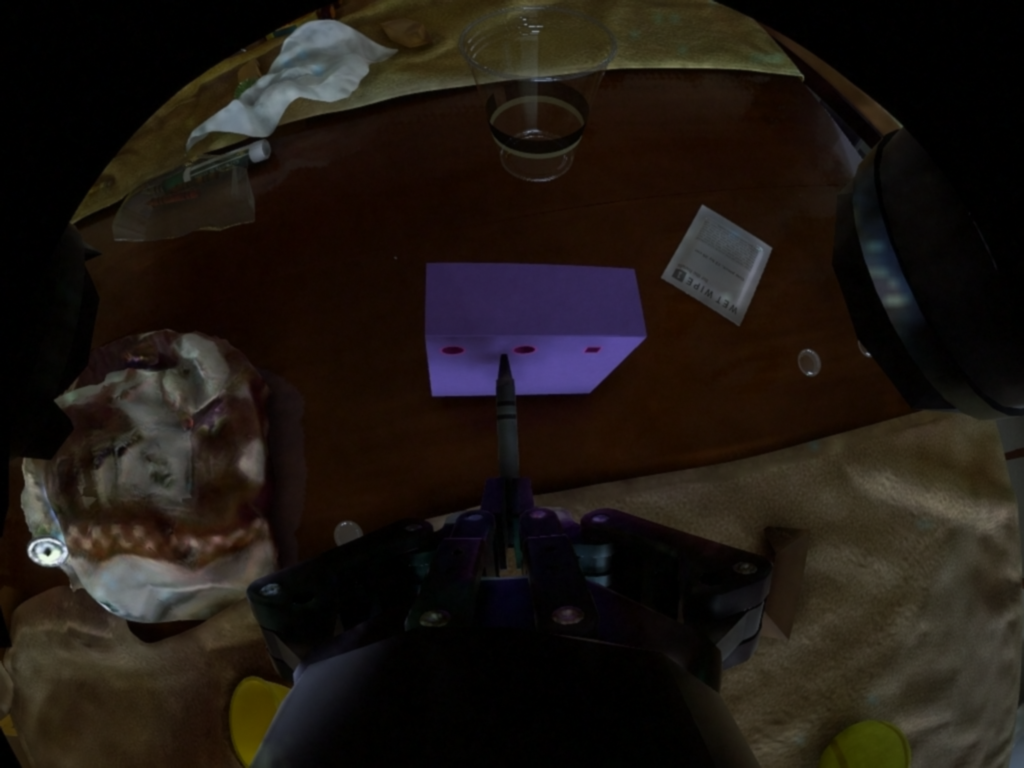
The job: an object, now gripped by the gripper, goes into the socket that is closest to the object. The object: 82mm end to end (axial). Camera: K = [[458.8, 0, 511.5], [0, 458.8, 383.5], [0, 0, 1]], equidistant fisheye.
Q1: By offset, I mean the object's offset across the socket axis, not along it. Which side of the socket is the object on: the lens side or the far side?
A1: the far side
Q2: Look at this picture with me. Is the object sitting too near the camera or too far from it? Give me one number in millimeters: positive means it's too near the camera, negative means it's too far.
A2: -2 mm
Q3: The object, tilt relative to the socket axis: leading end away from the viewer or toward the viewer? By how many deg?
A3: 1 deg toward
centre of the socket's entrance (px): [524, 350]
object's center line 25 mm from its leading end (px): [506, 410]
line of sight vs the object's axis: 70 deg
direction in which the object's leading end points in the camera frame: [-0.05, -0.96, 0.27]
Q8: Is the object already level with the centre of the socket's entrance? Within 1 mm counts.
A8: yes
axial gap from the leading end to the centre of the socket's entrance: 0 mm
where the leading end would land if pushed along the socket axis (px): [503, 353]
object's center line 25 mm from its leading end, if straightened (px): [507, 409]
